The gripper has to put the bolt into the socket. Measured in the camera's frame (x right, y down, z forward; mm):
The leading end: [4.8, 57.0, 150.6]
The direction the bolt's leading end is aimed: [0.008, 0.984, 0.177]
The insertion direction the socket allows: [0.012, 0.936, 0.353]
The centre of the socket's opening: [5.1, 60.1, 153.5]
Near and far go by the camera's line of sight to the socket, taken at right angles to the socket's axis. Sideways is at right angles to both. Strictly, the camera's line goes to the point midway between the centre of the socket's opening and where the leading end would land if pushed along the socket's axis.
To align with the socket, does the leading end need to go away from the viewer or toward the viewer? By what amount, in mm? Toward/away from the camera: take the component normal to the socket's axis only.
Away, 1.6 mm
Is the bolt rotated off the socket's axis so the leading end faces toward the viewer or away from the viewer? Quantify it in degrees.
Toward, 10°
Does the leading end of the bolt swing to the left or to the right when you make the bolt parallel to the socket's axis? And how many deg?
0°
